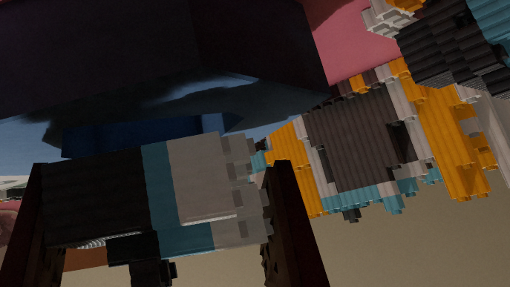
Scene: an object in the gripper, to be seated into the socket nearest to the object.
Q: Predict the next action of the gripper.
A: Twist the object 21° clockwise, as seen from its back end. Shift the object 1.8 mm left and 9.0 mm away from the camera. Then slide it straight in.
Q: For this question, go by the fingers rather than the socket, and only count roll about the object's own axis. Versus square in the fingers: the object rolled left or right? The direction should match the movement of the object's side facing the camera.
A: left
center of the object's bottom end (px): (158, 161)
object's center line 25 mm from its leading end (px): (174, 266)
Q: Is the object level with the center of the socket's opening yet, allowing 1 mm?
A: no
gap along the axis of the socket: 7.8 mm
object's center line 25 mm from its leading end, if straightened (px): (175, 266)
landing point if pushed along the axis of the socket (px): (153, 131)
